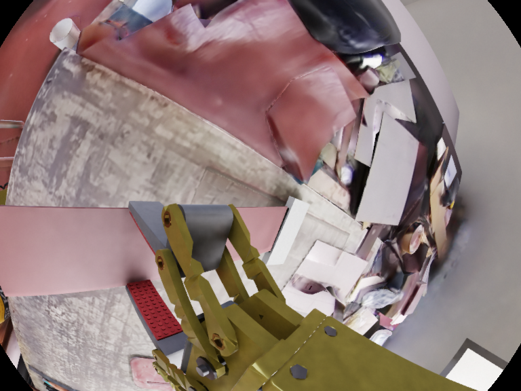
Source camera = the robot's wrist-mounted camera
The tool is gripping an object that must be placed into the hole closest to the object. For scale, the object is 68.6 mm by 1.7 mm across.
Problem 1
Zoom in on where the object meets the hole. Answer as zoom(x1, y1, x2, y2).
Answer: zoom(0, 70, 300, 370)
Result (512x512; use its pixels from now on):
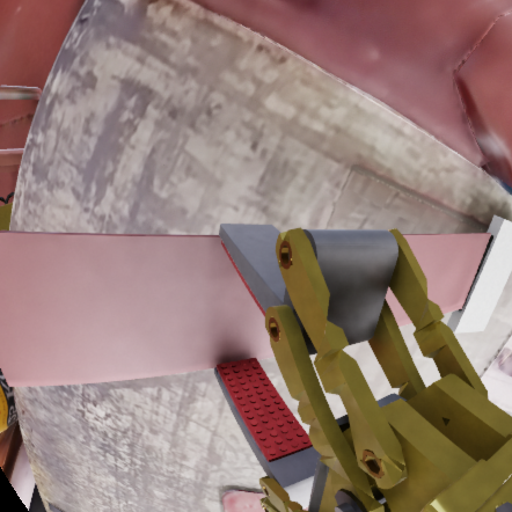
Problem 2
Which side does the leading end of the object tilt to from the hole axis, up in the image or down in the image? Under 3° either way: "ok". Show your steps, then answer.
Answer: Leading end at (475, 272)
50 mm back along its center line: (436, 279)
If it were straight, that would be at (434, 265)
The difference has a component of 13.5 px down in the image
At about 1.46 px/mm, that's 13.5 / 1.46 = 9.2 mm
Its rear end leans asin(9.2 / 50) = 11° that way, so its leading end points up in the image
Answer: Up
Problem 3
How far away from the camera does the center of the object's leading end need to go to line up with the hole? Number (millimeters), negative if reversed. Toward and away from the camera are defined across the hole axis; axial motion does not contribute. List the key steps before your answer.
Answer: Leading end at (475, 272), hole at (475, 274)
Gap along the axis ≈ 8.2 mm
Pushed straight in, it lands at (481, 272)
Its miss has a component of 5.5 px toward the camera
Scale that way ≈ 1.01 px/mm
Offset = 5.5 / 1.01 = 5.4 mm
Answer: +5.4
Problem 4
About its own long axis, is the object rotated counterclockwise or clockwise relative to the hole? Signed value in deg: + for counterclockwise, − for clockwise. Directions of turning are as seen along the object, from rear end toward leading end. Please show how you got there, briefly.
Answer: Across its leading end, its midline runs from (461, 307) to (491, 233)
Matched to the hole, that would run from (463, 308) to (489, 232)
So it's rolled about 3° clockwise
Answer: -3
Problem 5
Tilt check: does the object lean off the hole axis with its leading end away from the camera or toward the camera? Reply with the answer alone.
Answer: Away
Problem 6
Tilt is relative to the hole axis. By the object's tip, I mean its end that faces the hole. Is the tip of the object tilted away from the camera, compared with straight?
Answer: Yes
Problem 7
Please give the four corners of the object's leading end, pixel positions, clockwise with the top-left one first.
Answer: (490, 232), (492, 233), (462, 308), (460, 307)
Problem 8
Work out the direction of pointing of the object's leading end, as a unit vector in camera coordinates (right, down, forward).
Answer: [0.61, 0.03, 0.79]
